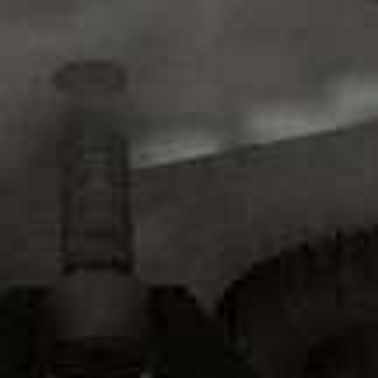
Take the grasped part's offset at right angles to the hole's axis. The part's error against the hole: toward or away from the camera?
Away
